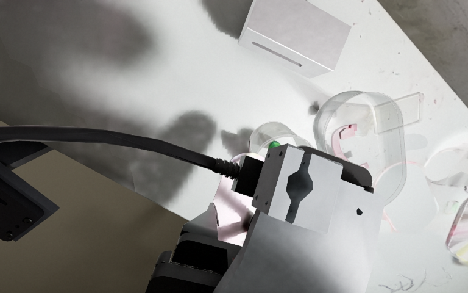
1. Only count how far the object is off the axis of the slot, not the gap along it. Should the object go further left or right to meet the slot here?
left
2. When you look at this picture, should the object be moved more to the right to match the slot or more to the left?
left
